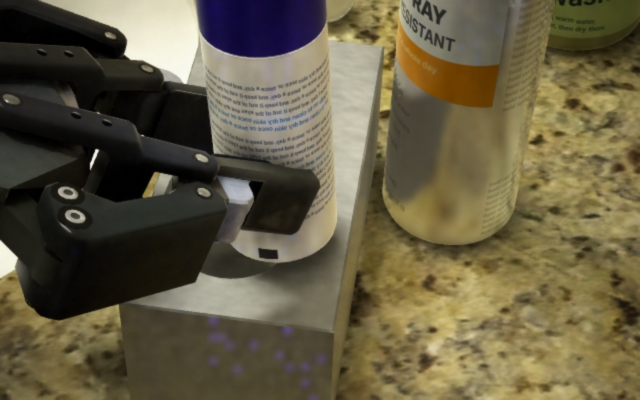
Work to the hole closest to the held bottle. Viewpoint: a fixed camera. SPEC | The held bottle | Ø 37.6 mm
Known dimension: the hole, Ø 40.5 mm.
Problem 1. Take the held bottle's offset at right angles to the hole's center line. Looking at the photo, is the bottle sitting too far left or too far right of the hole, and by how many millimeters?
Too far right, 15.9 mm
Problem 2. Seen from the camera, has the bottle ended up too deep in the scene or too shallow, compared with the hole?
Too shallow
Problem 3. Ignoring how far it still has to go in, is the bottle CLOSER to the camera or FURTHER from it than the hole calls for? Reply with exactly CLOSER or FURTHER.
CLOSER
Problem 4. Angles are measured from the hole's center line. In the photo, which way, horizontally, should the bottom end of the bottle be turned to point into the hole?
Left
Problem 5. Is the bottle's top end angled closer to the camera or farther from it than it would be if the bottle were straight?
It's angled farther from the camera.
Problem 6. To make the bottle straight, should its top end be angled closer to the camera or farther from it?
It should be angled closer to the camera.
